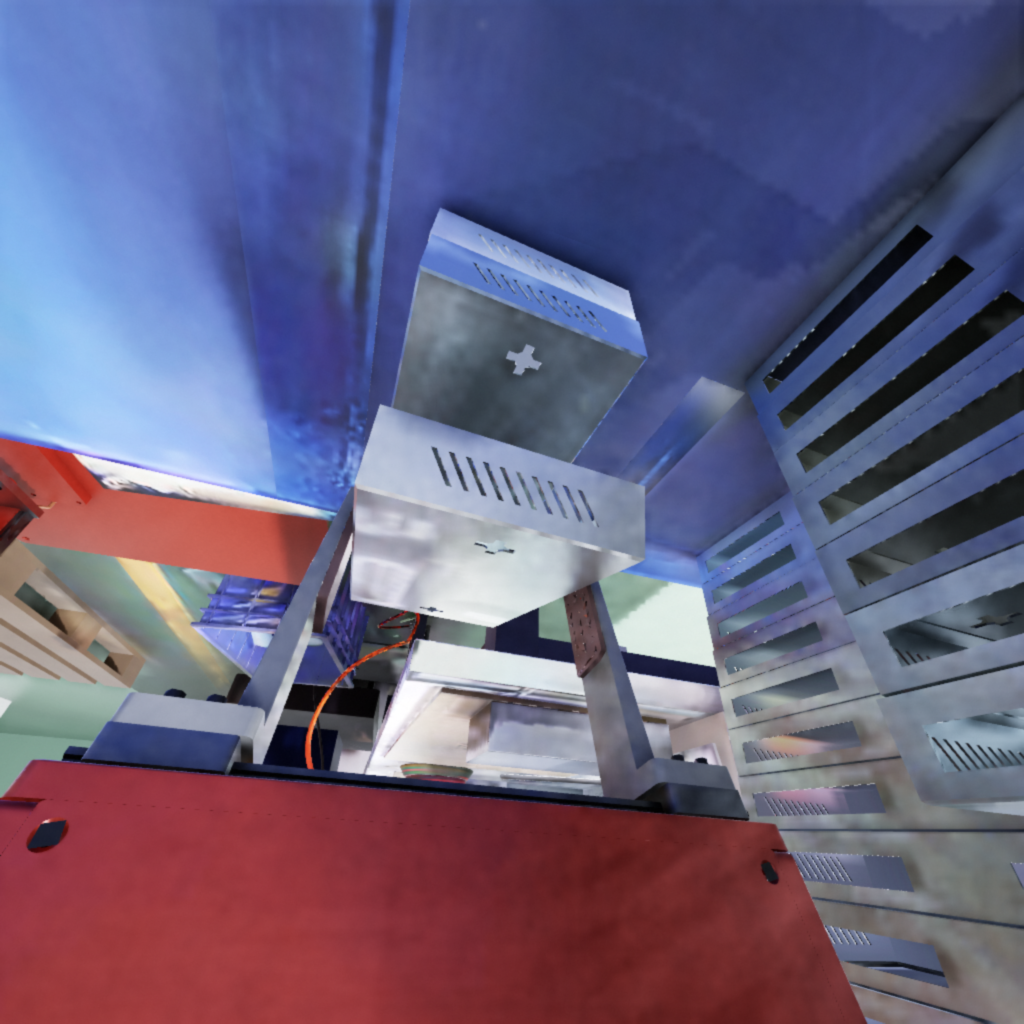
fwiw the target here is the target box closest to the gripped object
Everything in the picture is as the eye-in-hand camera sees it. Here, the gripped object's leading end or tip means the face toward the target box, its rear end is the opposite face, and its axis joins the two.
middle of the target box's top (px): [476, 459]
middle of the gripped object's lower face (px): [463, 531]
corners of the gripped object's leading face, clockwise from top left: [380, 404], [644, 486], [500, 586], [361, 556]
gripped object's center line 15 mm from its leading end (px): [458, 560]
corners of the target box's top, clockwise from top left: [417, 264], [649, 358], [505, 557], [367, 523]
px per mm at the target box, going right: 2.0
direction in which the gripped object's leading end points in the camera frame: [0.13, -0.90, 0.42]
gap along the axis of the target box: 34.5 mm
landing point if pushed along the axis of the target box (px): [470, 478]
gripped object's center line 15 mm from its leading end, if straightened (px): [460, 557]
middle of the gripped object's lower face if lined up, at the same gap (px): [469, 513]
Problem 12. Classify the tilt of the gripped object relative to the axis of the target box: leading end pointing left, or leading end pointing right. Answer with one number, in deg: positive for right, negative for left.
2.6
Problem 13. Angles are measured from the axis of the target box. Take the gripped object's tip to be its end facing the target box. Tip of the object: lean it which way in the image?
Left
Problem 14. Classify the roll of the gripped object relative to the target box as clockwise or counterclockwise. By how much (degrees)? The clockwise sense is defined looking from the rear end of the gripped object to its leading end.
counterclockwise, 0.1 degrees
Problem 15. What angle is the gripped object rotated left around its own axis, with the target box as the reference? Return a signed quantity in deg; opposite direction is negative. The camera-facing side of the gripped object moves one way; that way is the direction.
0.1
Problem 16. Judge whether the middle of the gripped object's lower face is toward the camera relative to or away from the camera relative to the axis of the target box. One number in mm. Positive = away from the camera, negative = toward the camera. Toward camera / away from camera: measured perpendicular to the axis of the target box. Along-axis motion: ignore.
15.1
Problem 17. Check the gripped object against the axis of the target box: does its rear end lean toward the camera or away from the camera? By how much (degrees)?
away, 12.8 degrees
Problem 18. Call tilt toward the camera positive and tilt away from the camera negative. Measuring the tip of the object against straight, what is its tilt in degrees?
+12.8°
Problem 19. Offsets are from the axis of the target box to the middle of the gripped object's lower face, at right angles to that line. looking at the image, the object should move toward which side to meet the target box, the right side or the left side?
the right side
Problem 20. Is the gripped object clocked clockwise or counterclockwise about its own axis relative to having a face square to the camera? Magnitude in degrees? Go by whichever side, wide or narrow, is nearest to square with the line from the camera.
clockwise, 9.9 degrees
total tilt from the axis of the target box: 13.0 degrees
